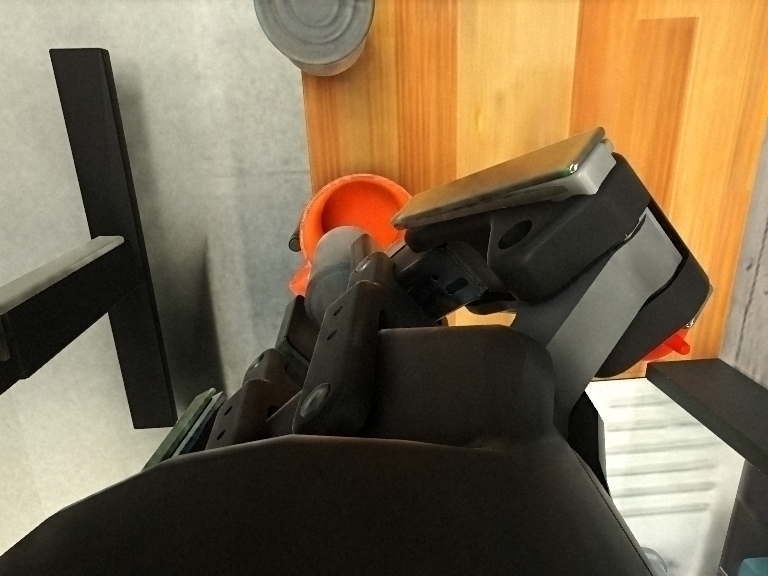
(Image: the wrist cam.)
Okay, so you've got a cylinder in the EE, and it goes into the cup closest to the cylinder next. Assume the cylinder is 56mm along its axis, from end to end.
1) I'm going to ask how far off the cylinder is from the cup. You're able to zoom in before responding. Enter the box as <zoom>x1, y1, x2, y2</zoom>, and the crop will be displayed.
<zoom>200, 70, 490, 360</zoom>
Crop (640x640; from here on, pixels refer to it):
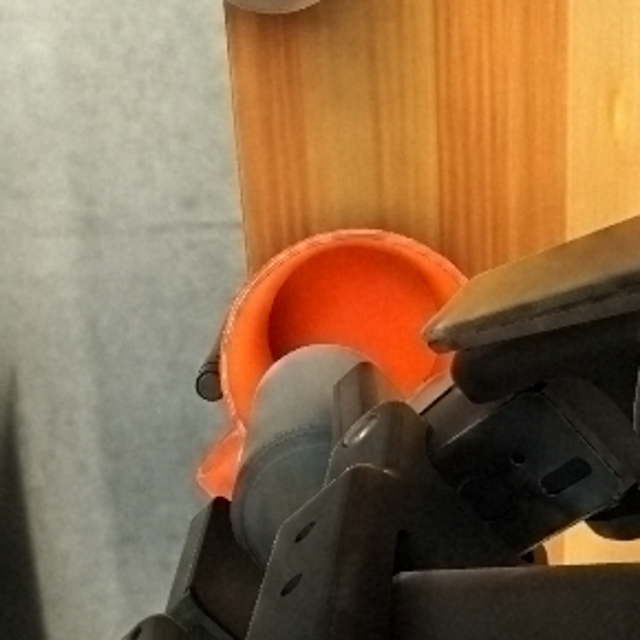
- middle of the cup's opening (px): (359, 371)
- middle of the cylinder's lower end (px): (325, 415)
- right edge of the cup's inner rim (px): (489, 368)
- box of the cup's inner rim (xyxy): [228, 240, 488, 492]
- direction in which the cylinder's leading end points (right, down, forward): [-0.06, -0.34, 0.94]
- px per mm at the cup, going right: 4.8
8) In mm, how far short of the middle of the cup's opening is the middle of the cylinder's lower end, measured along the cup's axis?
Unclear when looking along the axis: probably 3 to 27 mm. A look from the side would settle it.
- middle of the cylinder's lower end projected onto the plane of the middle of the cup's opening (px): (325, 388)
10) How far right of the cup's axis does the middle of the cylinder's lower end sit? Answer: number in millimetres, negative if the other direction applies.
-7.3
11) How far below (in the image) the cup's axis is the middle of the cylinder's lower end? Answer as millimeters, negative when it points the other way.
+3.7
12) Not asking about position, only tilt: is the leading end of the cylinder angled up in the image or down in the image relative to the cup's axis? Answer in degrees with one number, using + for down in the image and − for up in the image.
-0.4
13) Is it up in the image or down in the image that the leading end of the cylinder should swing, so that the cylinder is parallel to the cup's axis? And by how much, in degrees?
down, 0.4°
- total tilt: 0.7°
